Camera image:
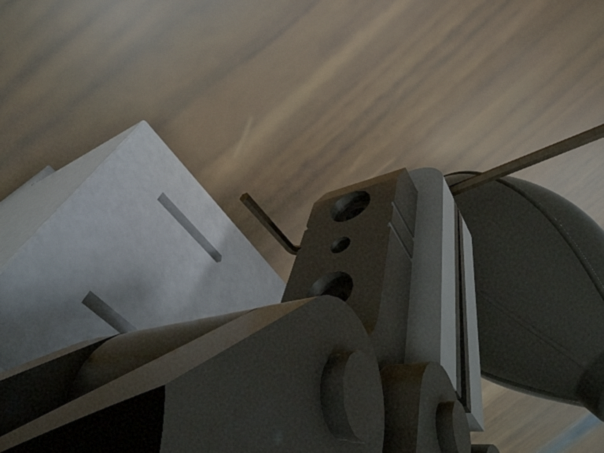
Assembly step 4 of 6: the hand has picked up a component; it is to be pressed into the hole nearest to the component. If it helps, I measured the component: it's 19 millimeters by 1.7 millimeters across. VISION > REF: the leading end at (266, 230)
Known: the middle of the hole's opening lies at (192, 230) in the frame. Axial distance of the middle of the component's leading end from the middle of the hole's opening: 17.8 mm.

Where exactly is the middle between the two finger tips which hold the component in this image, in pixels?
(393, 237)

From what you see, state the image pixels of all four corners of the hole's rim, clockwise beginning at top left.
(162, 191), (223, 257), (219, 265), (157, 199)

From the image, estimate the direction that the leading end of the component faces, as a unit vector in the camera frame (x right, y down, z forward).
[-0.86, 0.36, 0.37]

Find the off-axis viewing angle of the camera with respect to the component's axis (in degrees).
64

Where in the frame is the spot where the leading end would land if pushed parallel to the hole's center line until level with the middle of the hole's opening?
(200, 251)

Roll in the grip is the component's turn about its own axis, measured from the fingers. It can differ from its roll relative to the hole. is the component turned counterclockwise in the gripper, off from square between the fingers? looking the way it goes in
yes

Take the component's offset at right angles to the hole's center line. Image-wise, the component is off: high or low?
Low

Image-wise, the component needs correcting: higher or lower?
Higher

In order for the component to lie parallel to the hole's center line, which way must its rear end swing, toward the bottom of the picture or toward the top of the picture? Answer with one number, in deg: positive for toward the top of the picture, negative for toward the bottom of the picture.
-5

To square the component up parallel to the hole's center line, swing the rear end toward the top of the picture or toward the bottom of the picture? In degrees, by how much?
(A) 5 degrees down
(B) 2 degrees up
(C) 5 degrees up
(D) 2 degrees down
A

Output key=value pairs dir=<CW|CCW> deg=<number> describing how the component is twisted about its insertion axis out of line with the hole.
dir=CCW deg=11

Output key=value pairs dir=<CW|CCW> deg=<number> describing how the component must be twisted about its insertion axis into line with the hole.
dir=CW deg=11

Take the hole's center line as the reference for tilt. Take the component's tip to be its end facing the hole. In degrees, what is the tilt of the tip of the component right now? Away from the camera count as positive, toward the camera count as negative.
-10°

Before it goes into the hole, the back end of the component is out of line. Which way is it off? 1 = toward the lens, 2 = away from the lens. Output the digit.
2

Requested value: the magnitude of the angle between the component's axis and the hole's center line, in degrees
11
